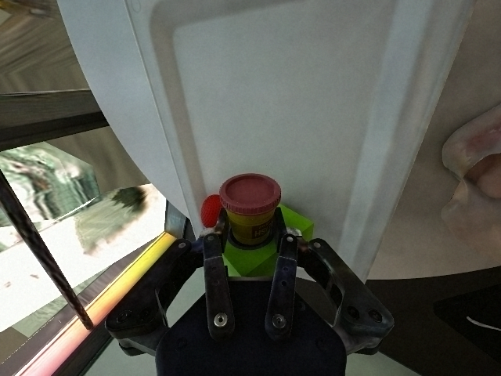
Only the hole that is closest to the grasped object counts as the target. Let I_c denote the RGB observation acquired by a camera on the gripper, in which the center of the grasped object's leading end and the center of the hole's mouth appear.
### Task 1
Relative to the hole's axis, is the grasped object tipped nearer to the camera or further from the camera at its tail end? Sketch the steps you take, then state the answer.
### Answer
If it were straight, the grasped object would be seen about 47° from end-on
It's seen about 42° from end-on
Its tail end leans 47 - 42 = 5° nearer to the camera, so its leading end points further from the camera
=> nearer
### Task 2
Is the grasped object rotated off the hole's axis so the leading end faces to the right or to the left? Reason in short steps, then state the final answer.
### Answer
Leading end at (250, 230)
50 mm back along its center line: (250, 188)
If it were straight, that would be at (246, 186)
The difference has a component of 3.4 px to the right
At about 1.18 px/mm, that's 3.4 / 1.18 = 2.9 mm
Its tail end leans asin(2.9 / 50) = 3° that way, so its leading end points to the left
=> left
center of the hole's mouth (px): (250, 230)
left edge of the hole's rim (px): (229, 233)
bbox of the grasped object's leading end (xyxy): [232, 217, 269, 245]
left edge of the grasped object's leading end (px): (232, 231)
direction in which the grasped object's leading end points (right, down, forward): [0.01, 0.82, 0.57]
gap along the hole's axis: 2.9 mm
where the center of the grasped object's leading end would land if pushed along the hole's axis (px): (251, 232)
